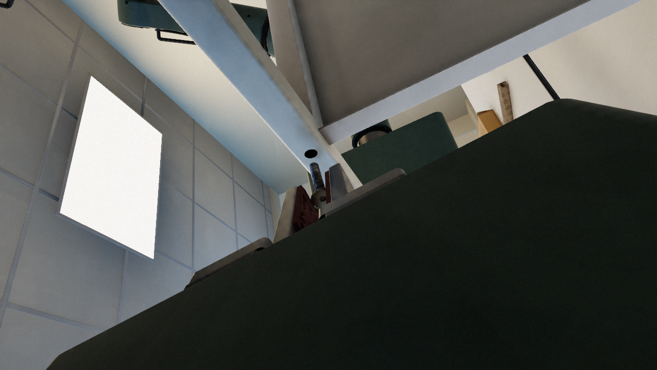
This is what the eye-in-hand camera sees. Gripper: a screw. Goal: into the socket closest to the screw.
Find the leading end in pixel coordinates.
(313, 165)

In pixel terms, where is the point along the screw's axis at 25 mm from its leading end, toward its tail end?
(322, 197)

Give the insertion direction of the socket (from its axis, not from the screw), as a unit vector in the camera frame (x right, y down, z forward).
[-0.18, -0.78, 0.60]

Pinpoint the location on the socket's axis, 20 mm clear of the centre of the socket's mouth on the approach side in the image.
(317, 186)

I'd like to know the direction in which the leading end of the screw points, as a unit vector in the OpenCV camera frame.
[-0.18, -0.59, 0.79]

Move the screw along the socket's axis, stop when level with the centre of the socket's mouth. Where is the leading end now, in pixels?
(312, 158)

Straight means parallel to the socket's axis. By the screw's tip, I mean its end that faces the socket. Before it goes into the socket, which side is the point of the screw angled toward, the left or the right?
It's angled toward the left.

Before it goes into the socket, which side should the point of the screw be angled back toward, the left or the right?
It should be angled back toward the right.

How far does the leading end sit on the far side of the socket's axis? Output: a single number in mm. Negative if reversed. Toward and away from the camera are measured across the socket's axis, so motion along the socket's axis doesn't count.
3.9

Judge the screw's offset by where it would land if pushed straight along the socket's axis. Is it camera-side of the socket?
No.

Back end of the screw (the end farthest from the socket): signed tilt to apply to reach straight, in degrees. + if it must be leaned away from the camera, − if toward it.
15°

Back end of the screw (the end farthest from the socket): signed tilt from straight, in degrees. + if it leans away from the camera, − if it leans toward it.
-15°
